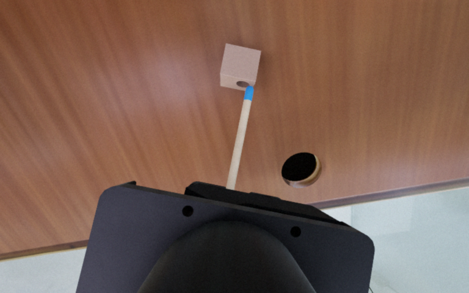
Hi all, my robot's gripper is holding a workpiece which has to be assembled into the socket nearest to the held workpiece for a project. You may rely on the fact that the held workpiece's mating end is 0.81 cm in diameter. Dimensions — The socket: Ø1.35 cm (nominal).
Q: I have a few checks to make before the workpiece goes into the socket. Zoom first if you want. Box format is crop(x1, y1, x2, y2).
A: crop(200, 50, 300, 150)
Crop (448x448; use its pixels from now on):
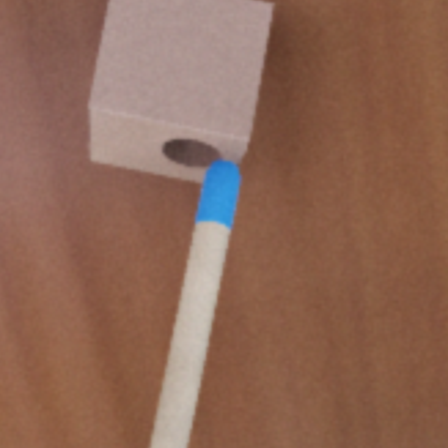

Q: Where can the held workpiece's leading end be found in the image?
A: (225, 166)

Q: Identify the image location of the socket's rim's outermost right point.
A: (222, 159)

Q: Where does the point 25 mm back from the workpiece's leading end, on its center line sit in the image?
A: (203, 273)

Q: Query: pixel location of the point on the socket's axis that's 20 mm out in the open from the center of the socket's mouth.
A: (176, 240)

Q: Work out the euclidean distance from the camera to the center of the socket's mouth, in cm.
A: 18.5 cm

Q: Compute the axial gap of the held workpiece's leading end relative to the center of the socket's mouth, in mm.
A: 1.5

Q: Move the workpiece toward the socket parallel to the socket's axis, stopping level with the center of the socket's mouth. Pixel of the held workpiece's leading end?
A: (226, 160)
